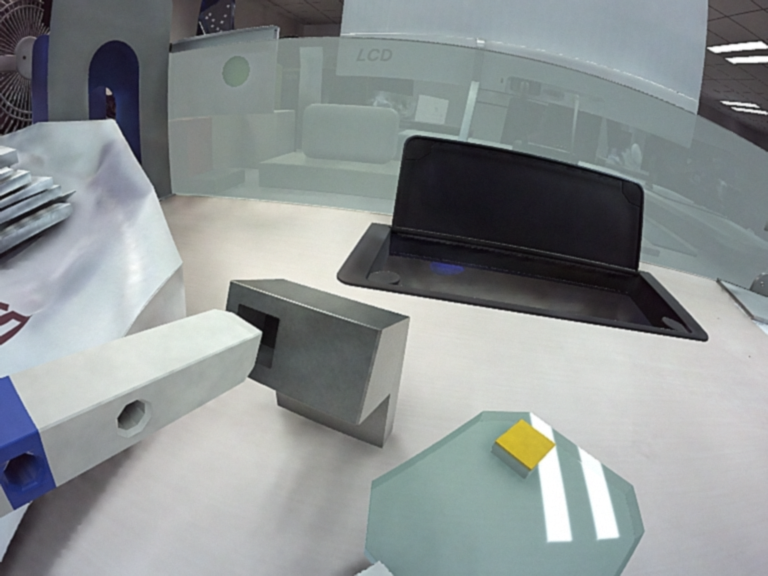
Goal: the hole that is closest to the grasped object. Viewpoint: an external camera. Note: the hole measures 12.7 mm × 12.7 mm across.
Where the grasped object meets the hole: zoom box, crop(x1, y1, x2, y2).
crop(90, 230, 350, 490)
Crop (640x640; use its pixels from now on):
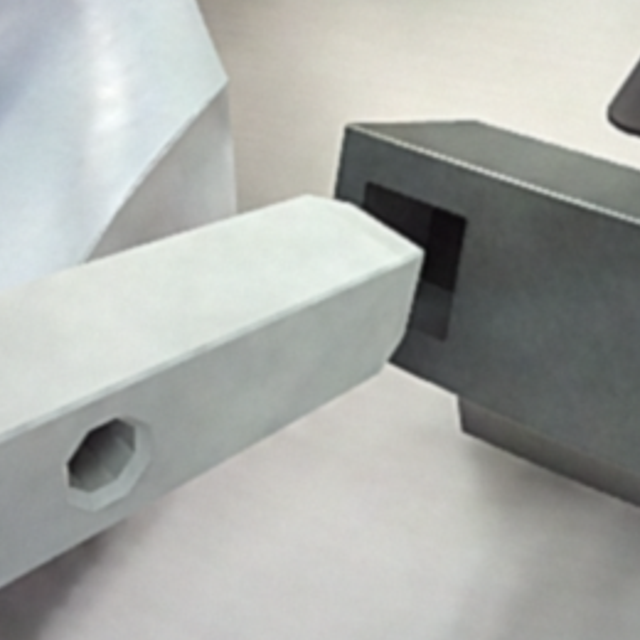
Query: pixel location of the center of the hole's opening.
(404, 260)
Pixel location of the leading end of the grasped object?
(377, 269)
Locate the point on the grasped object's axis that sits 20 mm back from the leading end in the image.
(209, 341)
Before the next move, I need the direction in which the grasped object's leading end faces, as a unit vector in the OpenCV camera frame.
[0.34, -0.16, 0.93]
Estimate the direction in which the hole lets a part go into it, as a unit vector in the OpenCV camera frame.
[0.30, -0.03, 0.95]
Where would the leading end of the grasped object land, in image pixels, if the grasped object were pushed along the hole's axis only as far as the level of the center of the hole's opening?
(419, 259)
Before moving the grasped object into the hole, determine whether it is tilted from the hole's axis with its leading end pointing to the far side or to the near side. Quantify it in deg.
4° to the near side
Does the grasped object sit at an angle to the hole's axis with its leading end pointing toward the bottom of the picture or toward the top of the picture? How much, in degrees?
7° up
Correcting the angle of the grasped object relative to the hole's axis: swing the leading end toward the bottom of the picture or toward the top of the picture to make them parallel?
Down
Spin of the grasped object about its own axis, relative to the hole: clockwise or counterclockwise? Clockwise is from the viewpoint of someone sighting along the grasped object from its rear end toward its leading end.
Clockwise
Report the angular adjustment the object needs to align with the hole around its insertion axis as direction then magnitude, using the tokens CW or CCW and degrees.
CCW 11
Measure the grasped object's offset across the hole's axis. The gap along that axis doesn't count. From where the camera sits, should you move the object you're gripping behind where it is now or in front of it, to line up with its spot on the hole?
Behind
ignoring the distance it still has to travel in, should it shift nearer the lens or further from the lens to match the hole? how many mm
further from the lens, 1.9 mm
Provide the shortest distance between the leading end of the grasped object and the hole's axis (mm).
2.0
